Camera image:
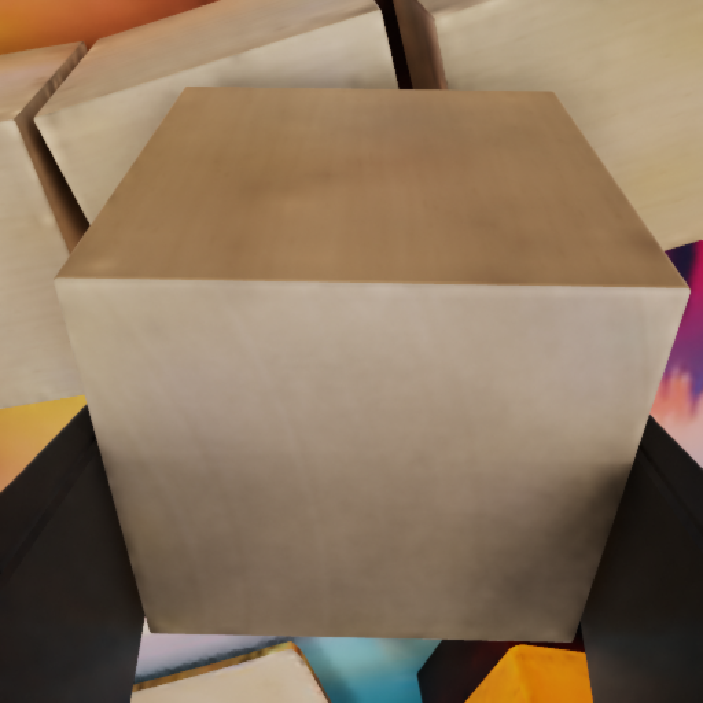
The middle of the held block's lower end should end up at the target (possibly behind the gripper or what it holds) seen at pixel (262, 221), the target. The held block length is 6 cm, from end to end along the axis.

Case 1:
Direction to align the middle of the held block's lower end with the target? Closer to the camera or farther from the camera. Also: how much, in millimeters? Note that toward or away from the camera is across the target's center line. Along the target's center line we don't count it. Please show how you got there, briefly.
Leading end at (365, 248), target at (262, 221)
Gap along the axis ≈ 7.3 mm
Pushed straight on, it lands at (361, 230)
Its miss has a component of 21.3 px farther from the camera
Scale that way ≈ 4.92 px/mm
Offset = 21.3 / 4.92 = 4.3 mm
Answer: 4.3 mm closer
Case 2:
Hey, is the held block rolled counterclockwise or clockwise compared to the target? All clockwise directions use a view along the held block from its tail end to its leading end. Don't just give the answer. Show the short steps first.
Across its leading end, its midline runs from (204, 245) to (527, 250)
Matched to the target, that would run from (214, 282) to (528, 210)
So it's rolled about 16° clockwise
Answer: clockwise
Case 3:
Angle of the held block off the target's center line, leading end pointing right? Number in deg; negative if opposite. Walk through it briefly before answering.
Leading end at (365, 248)
50 mm back along its center line: (365, 440)
If it were straight, that would be at (412, 433)
The difference has a component of 47.7 px left
At about 8.04 px/mm, that's 47.7 / 8.04 = 5.9 mm
Its tail end leans asin(5.9 / 50) = 7° that way, so its leading end points right
Answer: +7
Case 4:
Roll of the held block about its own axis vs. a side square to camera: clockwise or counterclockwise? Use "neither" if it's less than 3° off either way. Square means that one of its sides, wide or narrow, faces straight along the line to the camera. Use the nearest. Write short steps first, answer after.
Across its leading end, its midline runs from (204, 245) to (527, 250)
Square to the camera, that would run from (204, 248) to (527, 248)
So it's rolled about 1° clockwise
Answer: neither
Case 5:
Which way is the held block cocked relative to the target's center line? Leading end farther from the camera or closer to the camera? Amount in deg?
0°
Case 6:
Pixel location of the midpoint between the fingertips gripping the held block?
(358, 357)
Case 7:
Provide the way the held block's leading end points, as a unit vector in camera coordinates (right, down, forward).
[0.02, -0.59, 0.81]
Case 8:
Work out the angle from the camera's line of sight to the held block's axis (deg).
28
